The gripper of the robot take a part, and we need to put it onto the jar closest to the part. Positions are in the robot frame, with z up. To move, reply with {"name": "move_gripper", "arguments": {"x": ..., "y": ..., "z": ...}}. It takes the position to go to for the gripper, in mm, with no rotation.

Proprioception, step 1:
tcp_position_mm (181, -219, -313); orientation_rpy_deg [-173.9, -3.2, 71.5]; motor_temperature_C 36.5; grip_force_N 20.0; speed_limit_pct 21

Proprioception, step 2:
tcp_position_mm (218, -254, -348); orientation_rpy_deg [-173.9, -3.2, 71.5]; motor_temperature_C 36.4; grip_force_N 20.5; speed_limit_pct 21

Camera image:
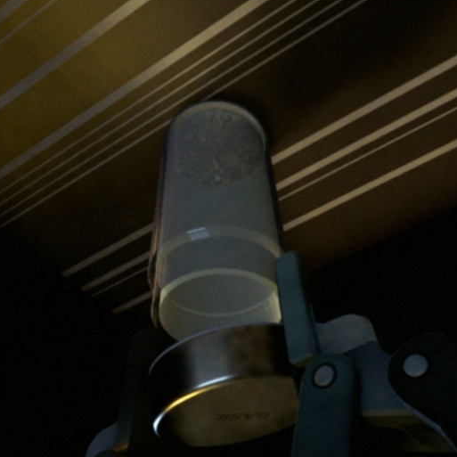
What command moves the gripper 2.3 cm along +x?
{"name": "move_gripper", "arguments": {"x": 241, "y": -254, "z": -348}}
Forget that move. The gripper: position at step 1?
(181, -219, -313)
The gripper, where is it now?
(218, -254, -348)
